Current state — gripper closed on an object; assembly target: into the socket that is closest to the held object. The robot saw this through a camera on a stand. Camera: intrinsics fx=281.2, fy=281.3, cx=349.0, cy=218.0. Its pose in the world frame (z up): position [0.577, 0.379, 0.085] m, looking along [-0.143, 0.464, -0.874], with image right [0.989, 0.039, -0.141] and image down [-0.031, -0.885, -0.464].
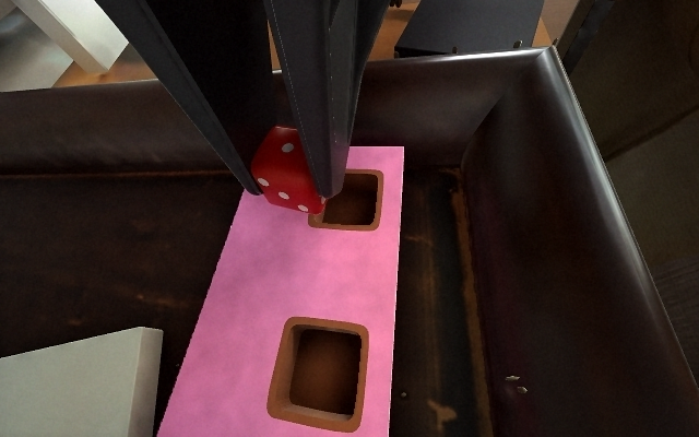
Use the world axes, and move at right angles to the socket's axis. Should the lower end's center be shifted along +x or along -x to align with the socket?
+x

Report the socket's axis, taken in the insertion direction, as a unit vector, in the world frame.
[0.00, 0.00, -1.00]

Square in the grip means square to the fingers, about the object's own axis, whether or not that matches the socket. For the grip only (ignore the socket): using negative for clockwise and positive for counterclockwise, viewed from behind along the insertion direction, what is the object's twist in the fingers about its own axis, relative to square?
-12°

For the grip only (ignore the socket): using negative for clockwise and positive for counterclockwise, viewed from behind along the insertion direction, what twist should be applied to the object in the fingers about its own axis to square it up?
12°

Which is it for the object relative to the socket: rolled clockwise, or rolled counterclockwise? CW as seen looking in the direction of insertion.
Clockwise

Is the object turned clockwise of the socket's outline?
Yes.

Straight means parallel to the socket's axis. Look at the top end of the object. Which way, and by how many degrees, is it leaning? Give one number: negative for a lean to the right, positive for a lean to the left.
-2°

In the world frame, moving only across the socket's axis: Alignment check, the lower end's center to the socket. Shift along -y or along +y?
+y

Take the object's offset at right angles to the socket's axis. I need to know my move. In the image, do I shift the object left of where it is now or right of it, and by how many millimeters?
Right of it, 9.6 mm

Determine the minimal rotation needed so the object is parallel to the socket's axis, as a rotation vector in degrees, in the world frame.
[3, -1, 0]

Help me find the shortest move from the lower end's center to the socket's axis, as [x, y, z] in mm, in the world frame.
[8.9, 3.4, 0.0]

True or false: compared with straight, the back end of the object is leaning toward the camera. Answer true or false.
false

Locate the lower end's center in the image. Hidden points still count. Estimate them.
[305, 189]

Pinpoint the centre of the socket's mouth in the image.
[346, 197]

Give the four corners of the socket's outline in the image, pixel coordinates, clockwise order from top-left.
[322, 172], [379, 173], [373, 226], [312, 222]

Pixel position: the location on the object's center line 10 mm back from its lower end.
[294, 163]

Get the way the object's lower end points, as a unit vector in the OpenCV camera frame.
[0.12, 0.51, 0.85]

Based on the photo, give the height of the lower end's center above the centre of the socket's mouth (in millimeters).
10.0

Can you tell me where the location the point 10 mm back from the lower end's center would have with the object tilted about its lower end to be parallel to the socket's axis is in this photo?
[293, 165]

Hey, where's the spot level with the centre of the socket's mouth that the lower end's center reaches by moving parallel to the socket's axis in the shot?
[315, 209]

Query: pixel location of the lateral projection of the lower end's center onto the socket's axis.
[340, 177]
